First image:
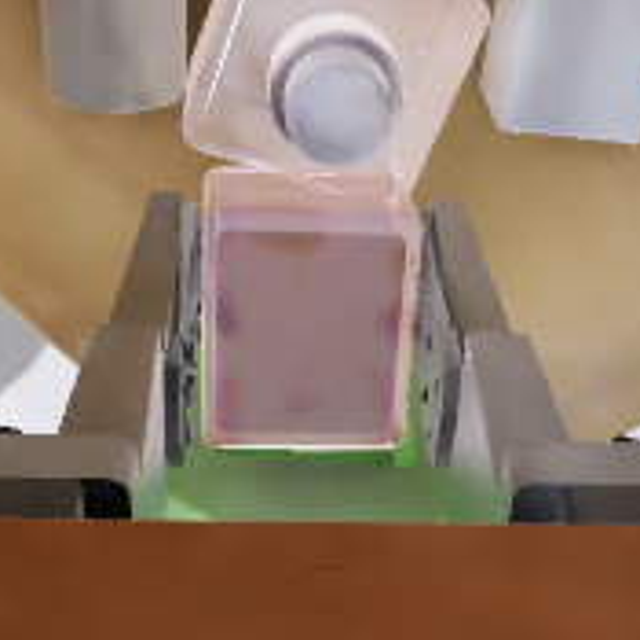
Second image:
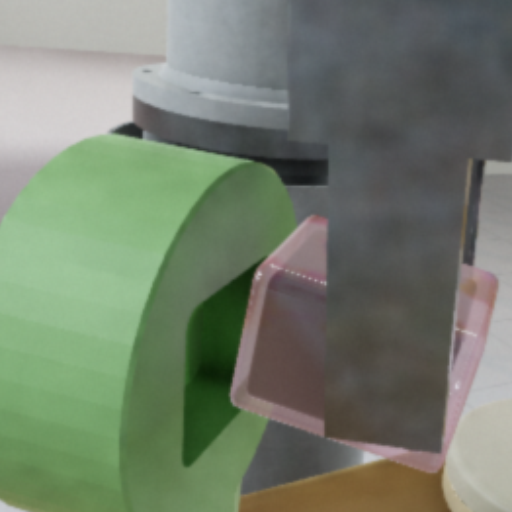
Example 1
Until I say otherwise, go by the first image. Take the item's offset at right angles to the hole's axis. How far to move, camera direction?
9 mm away from the camera.
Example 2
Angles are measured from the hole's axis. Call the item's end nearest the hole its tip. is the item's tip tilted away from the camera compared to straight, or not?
no
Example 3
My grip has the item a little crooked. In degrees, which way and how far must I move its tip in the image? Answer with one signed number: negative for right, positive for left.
4°
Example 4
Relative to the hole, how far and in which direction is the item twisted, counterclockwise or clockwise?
It's twisted 2° counterclockwise.
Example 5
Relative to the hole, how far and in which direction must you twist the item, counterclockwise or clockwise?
Twist it 2° clockwise.
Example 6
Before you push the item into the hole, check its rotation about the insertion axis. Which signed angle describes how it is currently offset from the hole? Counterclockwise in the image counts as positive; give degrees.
+2°
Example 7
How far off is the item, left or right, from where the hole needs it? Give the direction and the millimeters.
2 mm left
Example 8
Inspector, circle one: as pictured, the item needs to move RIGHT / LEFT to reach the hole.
Right
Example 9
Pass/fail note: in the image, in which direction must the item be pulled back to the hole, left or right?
Right
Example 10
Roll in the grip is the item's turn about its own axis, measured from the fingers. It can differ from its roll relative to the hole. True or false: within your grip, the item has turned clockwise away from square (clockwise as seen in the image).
False
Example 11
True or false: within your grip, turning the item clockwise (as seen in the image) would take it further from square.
False
